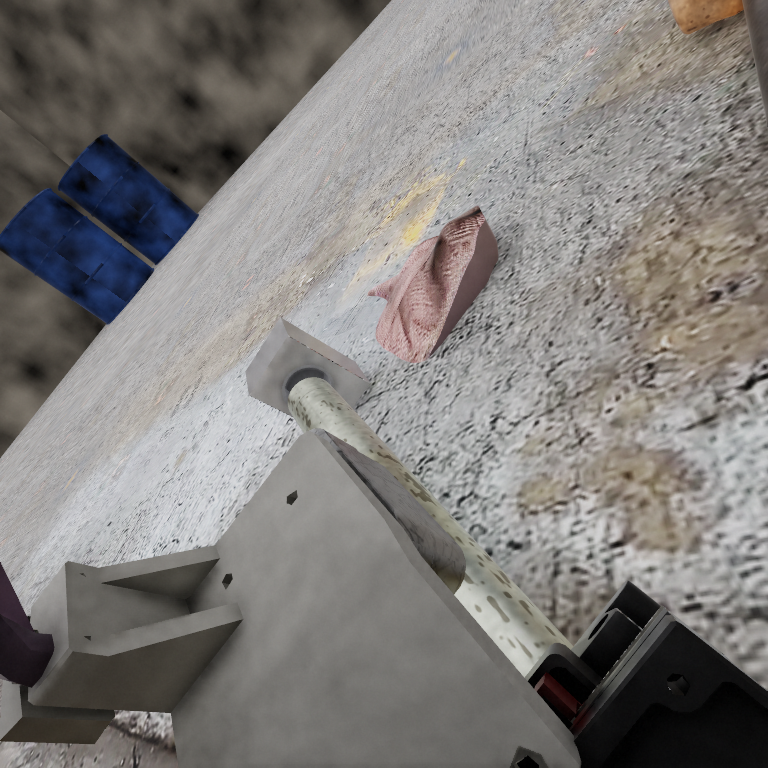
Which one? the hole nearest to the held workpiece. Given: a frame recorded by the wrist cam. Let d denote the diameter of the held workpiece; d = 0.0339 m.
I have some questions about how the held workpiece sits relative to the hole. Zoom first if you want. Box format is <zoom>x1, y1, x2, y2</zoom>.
<zoom>210, 320, 370, 480</zoom>
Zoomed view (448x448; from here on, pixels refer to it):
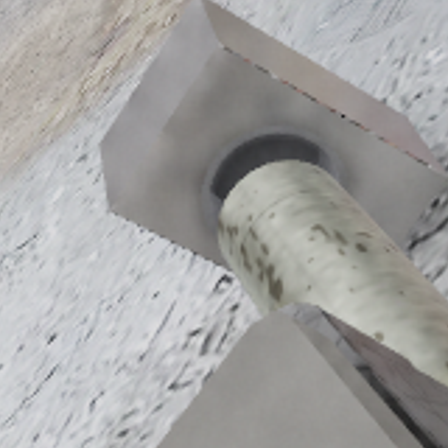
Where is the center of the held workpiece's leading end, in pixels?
(284, 224)
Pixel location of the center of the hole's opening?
(275, 194)
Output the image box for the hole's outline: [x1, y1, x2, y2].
[210, 133, 340, 254]
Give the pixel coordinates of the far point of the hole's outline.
(298, 248)
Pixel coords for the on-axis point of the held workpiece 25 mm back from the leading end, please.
(313, 262)
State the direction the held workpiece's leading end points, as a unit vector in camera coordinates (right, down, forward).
[-0.40, -0.33, 0.85]
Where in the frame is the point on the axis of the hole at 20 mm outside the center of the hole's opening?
(288, 225)
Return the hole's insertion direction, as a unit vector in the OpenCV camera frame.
[-0.29, -0.38, 0.88]
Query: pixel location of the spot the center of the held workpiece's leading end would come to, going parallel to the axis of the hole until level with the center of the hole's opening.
(268, 185)
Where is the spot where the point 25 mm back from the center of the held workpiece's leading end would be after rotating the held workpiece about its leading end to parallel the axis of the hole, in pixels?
(301, 267)
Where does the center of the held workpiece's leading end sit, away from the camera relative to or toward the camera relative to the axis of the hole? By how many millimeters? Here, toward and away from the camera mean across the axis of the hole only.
3 mm toward
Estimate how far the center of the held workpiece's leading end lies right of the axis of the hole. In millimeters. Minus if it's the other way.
-1
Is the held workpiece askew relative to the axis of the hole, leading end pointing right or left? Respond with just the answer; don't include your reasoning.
left
